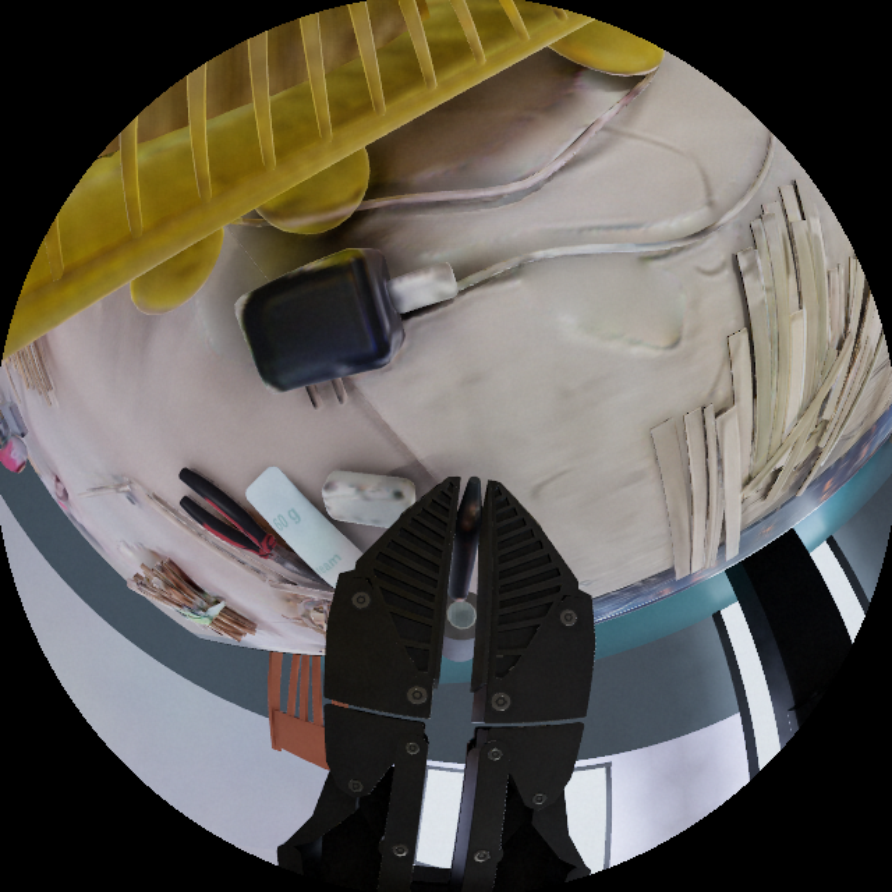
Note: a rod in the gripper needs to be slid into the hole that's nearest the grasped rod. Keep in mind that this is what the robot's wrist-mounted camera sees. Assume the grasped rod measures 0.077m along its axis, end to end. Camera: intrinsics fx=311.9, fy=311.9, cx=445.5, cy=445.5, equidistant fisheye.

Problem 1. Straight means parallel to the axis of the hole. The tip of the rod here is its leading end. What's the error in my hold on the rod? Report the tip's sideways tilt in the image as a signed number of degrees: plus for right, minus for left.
-3°
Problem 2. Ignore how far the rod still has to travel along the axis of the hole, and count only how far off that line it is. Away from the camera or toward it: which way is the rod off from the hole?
away
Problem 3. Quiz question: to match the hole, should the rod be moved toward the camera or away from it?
Toward it
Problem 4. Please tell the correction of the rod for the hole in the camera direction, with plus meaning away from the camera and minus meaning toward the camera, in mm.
-2 mm
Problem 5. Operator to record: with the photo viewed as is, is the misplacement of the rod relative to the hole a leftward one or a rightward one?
Leftward
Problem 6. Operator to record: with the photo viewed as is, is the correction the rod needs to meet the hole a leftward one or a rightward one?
Rightward
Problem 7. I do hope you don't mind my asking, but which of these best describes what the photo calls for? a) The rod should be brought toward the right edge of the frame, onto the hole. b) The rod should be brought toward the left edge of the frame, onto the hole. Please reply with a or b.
a
